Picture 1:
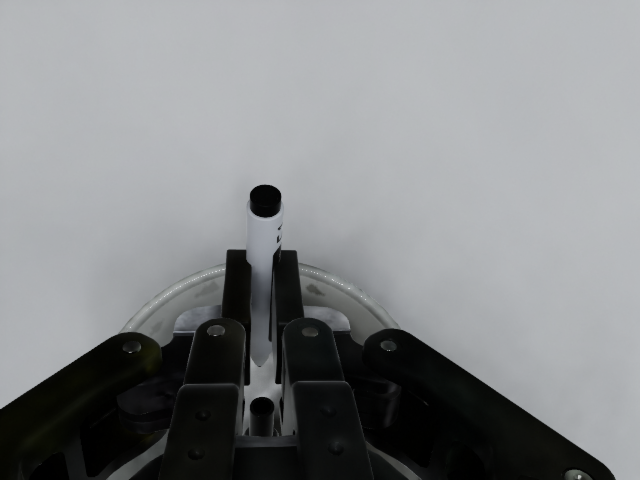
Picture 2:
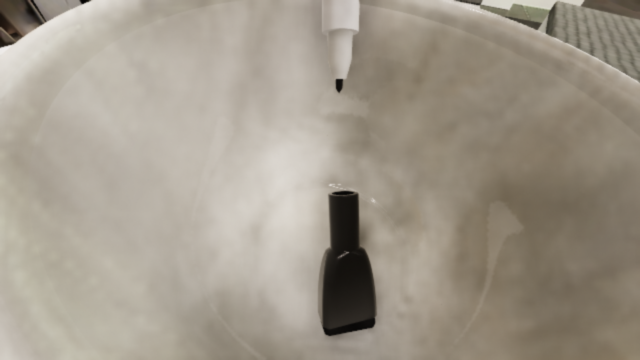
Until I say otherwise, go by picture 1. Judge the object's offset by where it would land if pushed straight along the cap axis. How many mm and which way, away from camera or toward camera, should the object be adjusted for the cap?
5.0 mm away from the camera.
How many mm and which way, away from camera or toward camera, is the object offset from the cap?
5.0 mm toward the camera.
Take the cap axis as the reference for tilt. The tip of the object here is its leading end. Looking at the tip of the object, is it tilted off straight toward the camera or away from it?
Away
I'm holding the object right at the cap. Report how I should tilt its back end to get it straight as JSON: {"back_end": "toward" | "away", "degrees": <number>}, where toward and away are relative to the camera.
{"back_end": "away", "degrees": 11.9}
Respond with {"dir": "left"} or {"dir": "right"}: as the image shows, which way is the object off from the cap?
{"dir": "left"}
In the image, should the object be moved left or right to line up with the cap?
Right
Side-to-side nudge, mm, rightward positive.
1.6 mm
